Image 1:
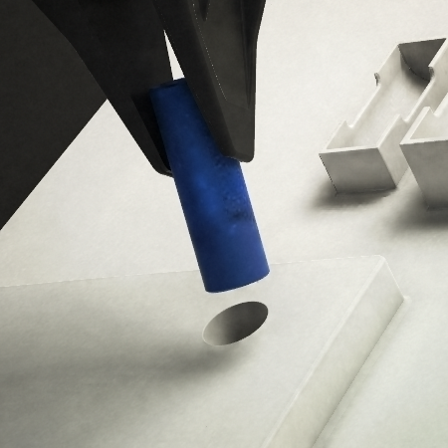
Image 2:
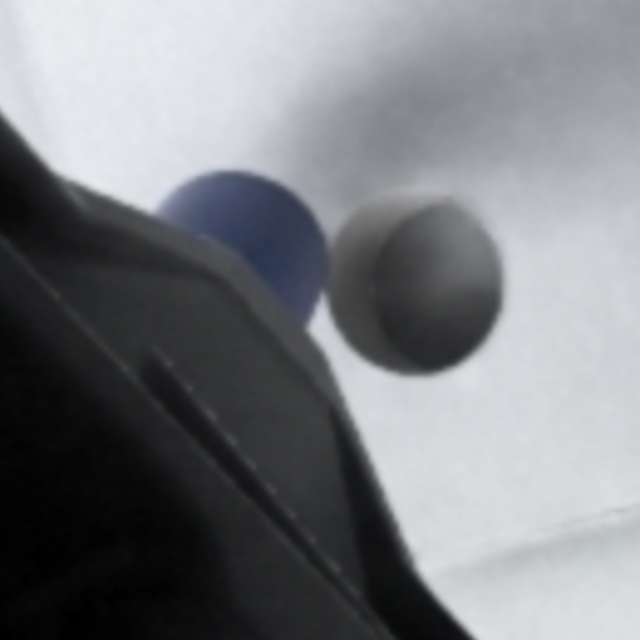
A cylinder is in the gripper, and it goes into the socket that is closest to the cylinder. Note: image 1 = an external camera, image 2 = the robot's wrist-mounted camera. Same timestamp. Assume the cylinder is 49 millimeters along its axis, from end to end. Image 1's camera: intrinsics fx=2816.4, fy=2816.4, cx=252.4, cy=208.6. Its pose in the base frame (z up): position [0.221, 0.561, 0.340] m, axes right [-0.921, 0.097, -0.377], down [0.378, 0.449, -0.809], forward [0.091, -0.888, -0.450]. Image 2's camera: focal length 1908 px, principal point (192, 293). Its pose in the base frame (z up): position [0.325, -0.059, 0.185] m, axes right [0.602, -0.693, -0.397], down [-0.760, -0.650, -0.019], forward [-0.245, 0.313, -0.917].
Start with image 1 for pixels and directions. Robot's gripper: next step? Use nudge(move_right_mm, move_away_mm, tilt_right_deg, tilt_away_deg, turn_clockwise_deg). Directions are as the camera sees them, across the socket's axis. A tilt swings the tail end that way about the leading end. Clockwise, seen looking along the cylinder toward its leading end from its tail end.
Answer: nudge(-4.7, 10.3, -9, -20, 0)
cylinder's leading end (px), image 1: (238, 283)
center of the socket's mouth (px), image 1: (235, 322)
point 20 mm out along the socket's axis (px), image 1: (202, 255)
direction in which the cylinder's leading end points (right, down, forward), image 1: [0.27, 0.96, 0.12]
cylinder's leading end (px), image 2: (235, 257)
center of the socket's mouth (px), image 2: (412, 281)
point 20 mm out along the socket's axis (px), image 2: (339, 275)
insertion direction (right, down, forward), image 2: [0.40, 0.02, 0.92]
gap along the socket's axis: 14.6 mm
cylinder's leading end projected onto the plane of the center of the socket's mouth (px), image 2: (295, 262)
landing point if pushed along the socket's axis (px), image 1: (262, 333)
